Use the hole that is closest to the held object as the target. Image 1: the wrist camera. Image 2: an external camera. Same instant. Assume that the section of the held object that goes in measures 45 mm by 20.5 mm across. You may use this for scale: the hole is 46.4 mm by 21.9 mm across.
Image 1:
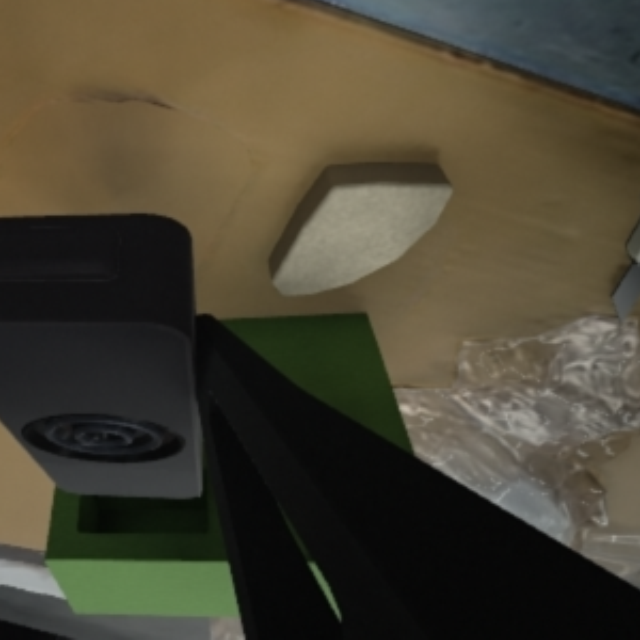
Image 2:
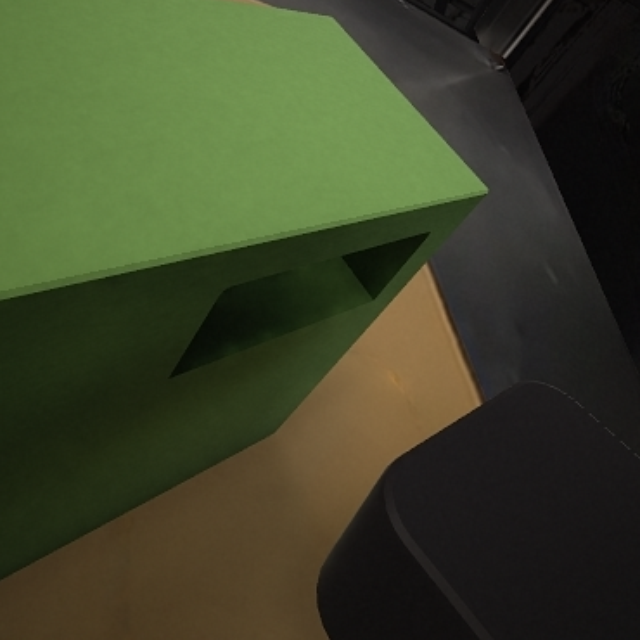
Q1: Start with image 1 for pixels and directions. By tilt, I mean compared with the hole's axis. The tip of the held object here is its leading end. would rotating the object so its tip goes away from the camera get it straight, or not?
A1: no

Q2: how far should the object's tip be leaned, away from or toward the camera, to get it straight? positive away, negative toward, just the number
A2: -13.7°

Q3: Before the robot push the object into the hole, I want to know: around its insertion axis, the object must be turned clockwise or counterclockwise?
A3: Counterclockwise

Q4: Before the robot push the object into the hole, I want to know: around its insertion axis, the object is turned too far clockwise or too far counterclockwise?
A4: Too far clockwise

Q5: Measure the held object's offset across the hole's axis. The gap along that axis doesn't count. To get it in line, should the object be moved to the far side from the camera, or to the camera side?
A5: To the far side from the camera, 2 mm.

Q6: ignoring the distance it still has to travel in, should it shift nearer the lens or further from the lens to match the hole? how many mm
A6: further from the lens, 2 mm
